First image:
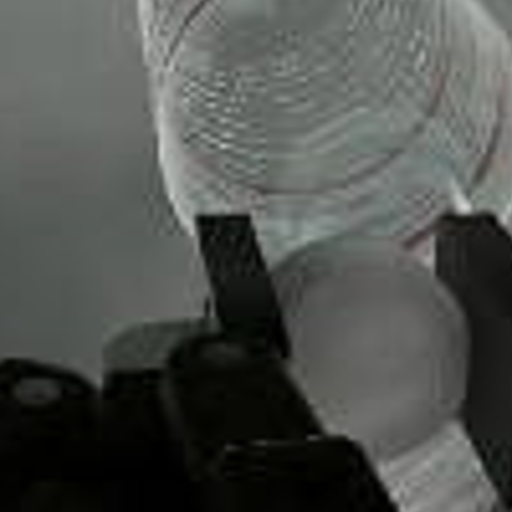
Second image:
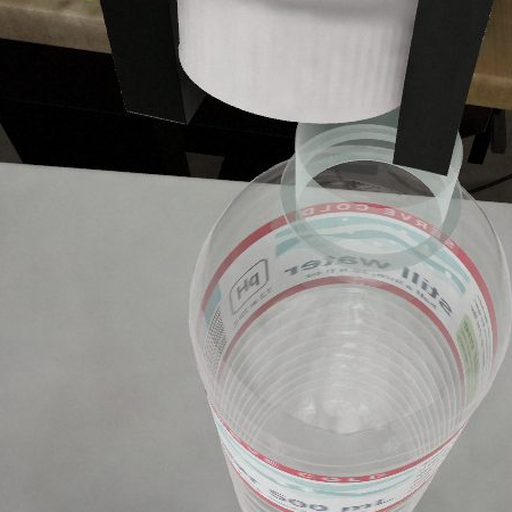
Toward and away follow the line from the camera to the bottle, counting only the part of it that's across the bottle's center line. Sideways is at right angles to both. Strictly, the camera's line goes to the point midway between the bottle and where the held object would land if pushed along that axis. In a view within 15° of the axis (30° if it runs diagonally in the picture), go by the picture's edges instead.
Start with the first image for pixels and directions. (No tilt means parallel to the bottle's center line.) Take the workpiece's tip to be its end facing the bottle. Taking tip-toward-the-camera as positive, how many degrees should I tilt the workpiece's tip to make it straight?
11 degrees
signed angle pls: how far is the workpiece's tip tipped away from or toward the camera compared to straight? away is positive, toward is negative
+11°
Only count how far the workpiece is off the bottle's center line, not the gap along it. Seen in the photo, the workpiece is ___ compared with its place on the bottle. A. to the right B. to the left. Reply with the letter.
B
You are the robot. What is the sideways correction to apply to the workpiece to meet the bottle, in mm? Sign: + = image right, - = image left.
+10.6 mm
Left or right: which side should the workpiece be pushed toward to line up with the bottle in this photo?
right
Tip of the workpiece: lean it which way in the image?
Right
